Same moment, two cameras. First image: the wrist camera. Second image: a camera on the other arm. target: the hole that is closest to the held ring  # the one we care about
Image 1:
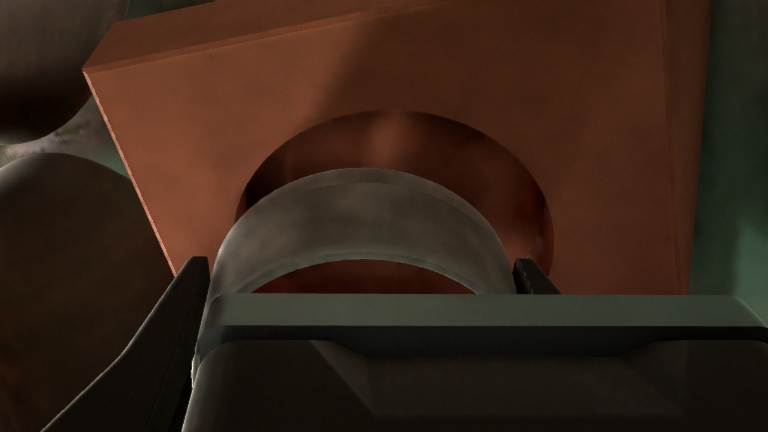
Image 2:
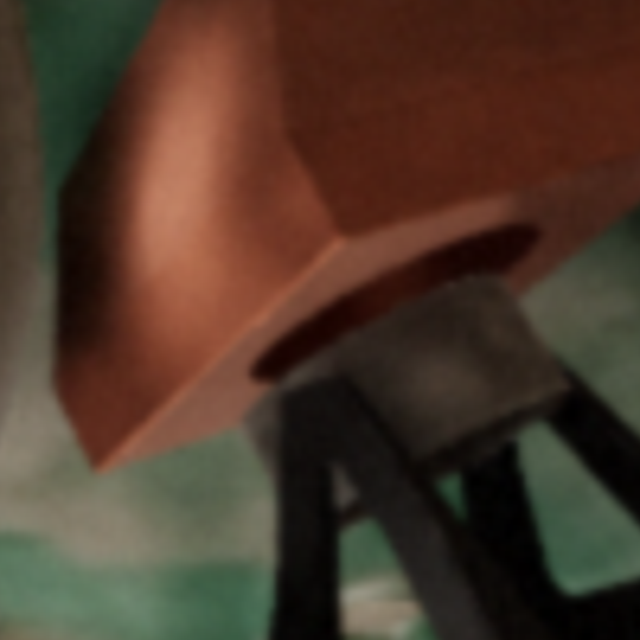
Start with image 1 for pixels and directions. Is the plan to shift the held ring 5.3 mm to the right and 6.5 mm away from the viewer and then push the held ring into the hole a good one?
No. That move goes the wrong way. Swing the held ring's tail end 3° to the left, pivoting on its leading end. Move the held ring 5.3 mm to the right and 6.5 mm toward the viewer. Then guide it straight in.
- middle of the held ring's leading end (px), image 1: x=362, y=295
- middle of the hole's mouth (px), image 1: x=392, y=252
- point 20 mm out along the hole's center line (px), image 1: x=390, y=320
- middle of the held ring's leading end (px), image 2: x=369, y=351
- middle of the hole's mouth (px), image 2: x=394, y=306
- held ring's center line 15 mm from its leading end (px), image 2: x=409, y=418
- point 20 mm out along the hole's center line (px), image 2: x=443, y=396
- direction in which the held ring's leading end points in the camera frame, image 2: [-0.46, -0.85, 0.26]
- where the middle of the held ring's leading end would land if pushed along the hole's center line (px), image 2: x=355, y=325
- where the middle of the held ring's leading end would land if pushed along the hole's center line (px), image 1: x=364, y=276
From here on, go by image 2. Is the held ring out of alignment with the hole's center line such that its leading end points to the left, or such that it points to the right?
left
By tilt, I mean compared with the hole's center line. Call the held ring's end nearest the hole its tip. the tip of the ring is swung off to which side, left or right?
left
